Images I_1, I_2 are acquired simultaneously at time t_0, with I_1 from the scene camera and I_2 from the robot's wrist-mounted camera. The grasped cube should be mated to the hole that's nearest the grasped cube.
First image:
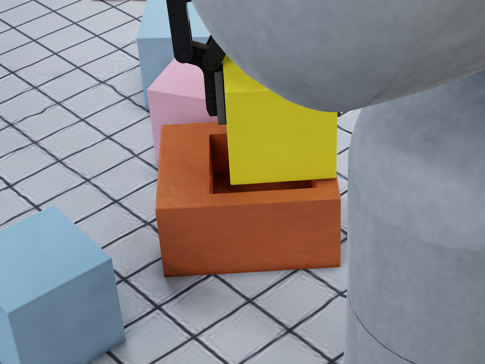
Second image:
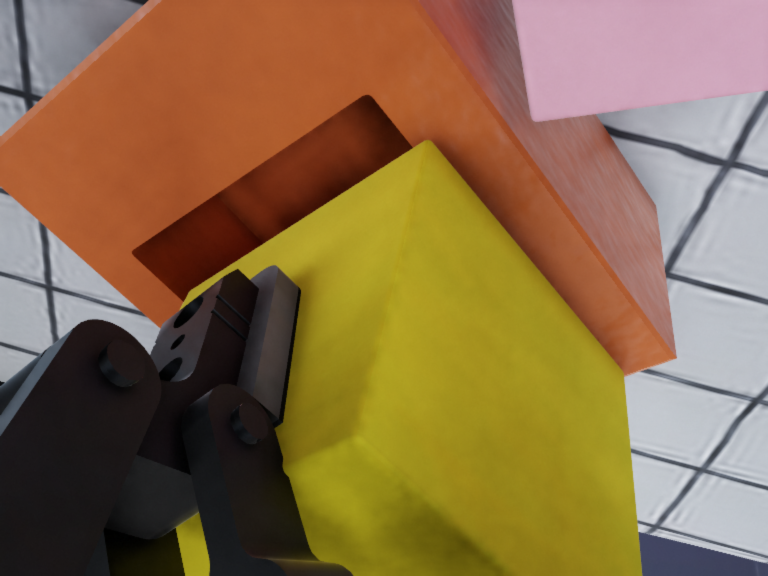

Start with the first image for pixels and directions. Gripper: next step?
Move the grasped cube 13 mm left and 6 mm to the near side. Then guide it straight in.
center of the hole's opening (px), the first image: (261, 159)
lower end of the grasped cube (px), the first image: (279, 152)
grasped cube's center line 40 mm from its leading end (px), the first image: (277, 103)
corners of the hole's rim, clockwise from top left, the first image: (209, 134), (308, 128), (317, 187), (209, 194)
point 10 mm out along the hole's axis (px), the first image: (260, 147)
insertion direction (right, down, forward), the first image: [0.06, 0.80, 0.59]
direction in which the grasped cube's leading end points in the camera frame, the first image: [0.05, 0.81, 0.59]
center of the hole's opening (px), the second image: (347, 298)
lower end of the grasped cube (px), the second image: (402, 330)
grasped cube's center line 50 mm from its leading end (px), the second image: (360, 521)
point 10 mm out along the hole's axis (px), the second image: (336, 328)
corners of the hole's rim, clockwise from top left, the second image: (129, 252), (368, 92), (572, 346), (332, 439)
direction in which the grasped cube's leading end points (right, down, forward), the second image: [0.17, -0.64, 0.75]
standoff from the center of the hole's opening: 1 mm
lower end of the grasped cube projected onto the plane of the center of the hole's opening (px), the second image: (403, 327)
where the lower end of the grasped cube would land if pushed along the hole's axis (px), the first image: (279, 153)
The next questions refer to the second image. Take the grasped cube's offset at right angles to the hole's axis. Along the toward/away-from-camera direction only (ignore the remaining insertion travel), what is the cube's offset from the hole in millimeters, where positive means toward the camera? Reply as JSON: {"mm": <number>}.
{"mm": -4}
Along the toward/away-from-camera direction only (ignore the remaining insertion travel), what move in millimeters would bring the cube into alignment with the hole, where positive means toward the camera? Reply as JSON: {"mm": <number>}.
{"mm": 4}
